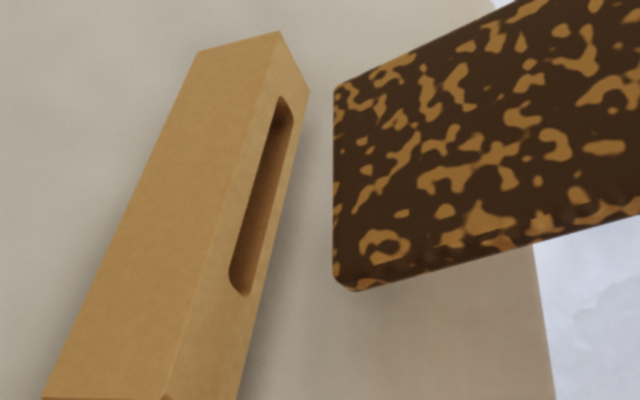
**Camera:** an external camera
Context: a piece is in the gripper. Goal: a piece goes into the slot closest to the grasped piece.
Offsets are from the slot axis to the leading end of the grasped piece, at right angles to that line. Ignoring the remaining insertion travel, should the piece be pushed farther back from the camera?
Yes.
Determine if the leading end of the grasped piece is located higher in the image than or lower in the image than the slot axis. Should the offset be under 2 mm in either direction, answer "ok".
ok
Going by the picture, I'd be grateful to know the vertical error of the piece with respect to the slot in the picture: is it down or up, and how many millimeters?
Down, 1.1 mm
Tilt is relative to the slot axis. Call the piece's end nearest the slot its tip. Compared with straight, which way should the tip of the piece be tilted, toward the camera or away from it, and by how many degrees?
Toward the camera, 4°
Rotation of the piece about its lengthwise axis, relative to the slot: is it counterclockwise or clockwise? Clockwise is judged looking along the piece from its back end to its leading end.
counterclockwise
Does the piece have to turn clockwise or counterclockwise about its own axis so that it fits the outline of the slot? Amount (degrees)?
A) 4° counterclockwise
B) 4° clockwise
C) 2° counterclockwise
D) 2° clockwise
B
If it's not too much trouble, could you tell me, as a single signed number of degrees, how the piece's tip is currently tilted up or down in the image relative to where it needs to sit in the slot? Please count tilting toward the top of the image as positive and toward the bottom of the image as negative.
-12°
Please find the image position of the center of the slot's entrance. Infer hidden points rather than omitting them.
x=265, y=186
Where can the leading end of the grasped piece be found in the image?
x=338, y=179
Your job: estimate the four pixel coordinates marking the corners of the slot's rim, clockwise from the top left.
x=280, y=91, x=295, y=118, x=248, y=302, x=225, y=279
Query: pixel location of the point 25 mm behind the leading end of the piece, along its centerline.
x=411, y=150
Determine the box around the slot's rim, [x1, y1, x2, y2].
[225, 91, 295, 302]
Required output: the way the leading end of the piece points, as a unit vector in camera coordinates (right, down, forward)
[-0.84, 0.31, 0.44]
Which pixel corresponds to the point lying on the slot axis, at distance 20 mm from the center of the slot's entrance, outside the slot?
x=320, y=178
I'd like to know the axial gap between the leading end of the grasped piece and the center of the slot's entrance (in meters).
0.0263
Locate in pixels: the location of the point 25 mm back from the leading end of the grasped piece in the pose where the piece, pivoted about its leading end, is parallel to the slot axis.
x=416, y=168
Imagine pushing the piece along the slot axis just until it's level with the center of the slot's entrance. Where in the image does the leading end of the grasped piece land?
x=264, y=189
